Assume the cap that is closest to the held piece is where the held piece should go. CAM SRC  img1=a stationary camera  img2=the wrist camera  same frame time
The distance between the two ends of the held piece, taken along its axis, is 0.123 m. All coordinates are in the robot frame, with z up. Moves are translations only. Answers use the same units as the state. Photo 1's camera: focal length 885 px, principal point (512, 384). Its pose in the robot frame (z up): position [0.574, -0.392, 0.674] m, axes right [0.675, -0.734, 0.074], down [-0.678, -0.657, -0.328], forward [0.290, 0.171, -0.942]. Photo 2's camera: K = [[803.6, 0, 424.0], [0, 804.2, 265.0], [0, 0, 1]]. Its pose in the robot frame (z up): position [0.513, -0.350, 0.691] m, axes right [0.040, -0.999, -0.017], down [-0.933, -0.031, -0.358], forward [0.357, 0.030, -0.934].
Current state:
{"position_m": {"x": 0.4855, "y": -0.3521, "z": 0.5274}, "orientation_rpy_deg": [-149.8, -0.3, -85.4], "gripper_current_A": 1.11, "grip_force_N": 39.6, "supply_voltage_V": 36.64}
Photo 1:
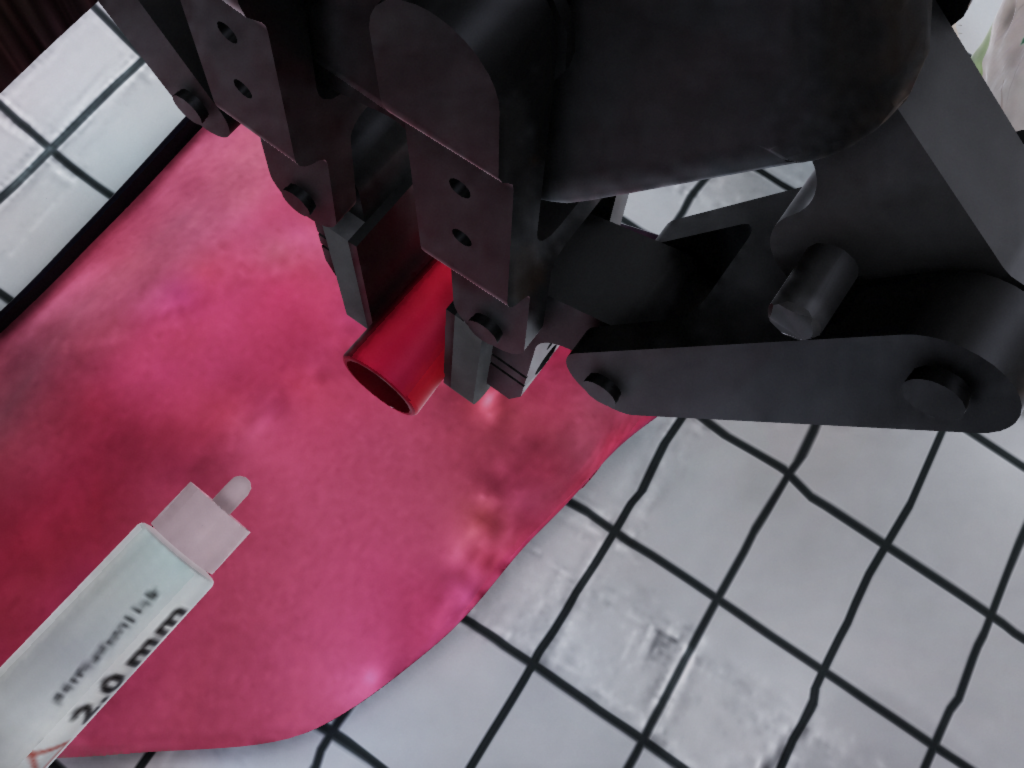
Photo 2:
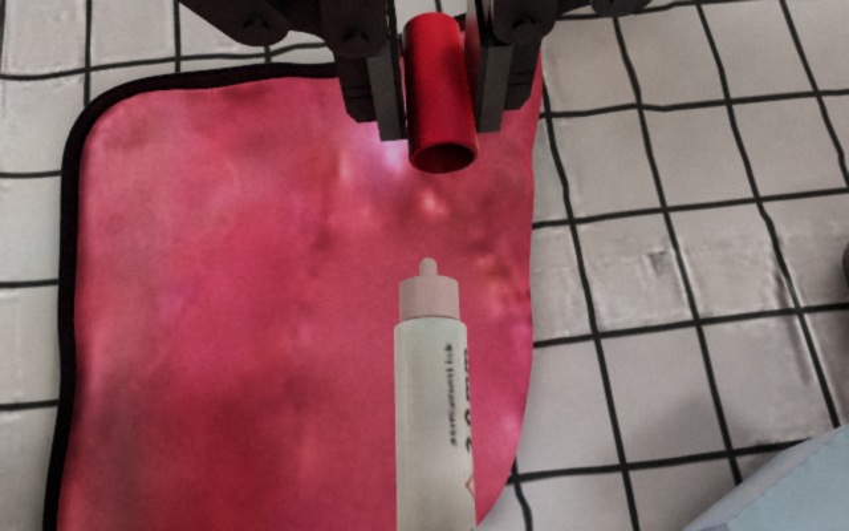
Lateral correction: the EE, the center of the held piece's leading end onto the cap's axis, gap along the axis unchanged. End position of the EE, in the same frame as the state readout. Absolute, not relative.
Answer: {"x": 0.4863, "y": -0.3580, "z": 0.5232}
